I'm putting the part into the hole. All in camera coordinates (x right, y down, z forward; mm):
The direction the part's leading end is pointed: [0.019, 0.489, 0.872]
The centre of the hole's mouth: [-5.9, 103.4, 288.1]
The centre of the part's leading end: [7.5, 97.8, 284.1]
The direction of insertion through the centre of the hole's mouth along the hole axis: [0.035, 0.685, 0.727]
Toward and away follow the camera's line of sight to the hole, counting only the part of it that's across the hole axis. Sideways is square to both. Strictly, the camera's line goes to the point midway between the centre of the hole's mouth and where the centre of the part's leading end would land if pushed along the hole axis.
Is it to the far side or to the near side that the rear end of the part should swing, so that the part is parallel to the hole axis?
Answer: Far side
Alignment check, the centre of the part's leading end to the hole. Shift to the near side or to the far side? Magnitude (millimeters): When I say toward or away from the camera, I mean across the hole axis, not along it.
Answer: Near side, 0.4 mm
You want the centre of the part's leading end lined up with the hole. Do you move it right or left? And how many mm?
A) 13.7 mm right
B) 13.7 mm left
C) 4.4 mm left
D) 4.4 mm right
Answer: B
